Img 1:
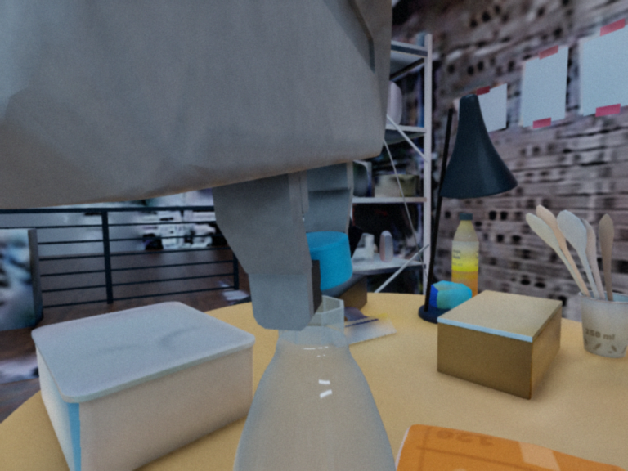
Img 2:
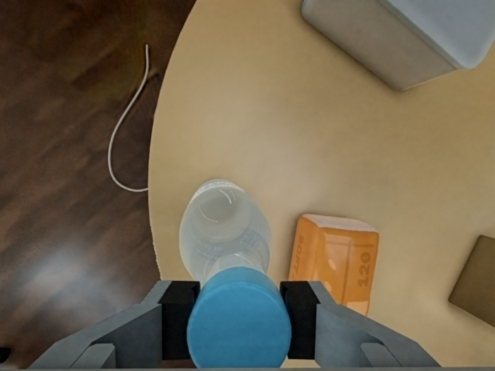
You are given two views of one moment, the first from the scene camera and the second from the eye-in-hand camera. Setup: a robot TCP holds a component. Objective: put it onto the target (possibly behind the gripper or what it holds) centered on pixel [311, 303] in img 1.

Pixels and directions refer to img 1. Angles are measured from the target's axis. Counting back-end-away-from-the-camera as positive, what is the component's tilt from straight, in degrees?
-6 degrees
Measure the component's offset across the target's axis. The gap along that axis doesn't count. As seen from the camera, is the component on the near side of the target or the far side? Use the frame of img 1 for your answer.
near
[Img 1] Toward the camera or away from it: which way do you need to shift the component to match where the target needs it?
Away
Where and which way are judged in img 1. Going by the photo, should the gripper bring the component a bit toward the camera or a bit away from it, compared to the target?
A bit away from the camera, 1 mm.
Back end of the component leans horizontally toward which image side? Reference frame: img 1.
Left
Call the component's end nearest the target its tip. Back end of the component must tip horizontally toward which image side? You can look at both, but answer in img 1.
Right
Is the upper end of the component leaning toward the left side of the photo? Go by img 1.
Yes
